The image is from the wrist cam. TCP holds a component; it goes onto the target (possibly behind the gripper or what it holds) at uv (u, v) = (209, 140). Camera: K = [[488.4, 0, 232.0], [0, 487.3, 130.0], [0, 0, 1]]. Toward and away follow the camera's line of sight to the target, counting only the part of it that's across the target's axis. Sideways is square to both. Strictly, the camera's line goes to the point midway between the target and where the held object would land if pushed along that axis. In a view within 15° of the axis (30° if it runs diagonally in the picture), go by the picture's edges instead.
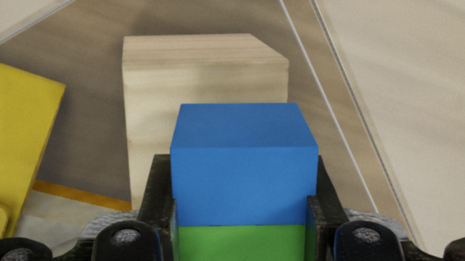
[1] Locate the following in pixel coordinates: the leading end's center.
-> [238, 169]
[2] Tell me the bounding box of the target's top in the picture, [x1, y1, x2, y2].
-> [120, 58, 290, 218]
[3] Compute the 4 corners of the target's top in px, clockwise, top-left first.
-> [120, 64], [290, 58], [283, 204], [131, 218]
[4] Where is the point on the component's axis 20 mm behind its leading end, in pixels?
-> [241, 203]
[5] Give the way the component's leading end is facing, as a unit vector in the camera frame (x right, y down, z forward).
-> [-0.03, -0.35, 0.94]
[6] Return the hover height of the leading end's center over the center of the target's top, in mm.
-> 16.7
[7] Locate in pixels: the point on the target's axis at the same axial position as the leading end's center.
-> [217, 161]
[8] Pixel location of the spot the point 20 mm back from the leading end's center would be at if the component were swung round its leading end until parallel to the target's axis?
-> [255, 201]
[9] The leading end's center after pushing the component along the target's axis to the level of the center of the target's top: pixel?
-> [228, 148]
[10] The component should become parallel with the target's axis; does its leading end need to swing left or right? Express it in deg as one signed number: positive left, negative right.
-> 9
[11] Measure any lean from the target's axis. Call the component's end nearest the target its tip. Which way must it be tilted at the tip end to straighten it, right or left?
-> left
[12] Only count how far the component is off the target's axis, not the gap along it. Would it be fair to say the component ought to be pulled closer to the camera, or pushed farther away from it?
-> pulled
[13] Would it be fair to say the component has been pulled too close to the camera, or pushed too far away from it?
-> pushed
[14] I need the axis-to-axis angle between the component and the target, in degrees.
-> 10
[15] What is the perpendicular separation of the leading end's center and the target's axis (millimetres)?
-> 6.8
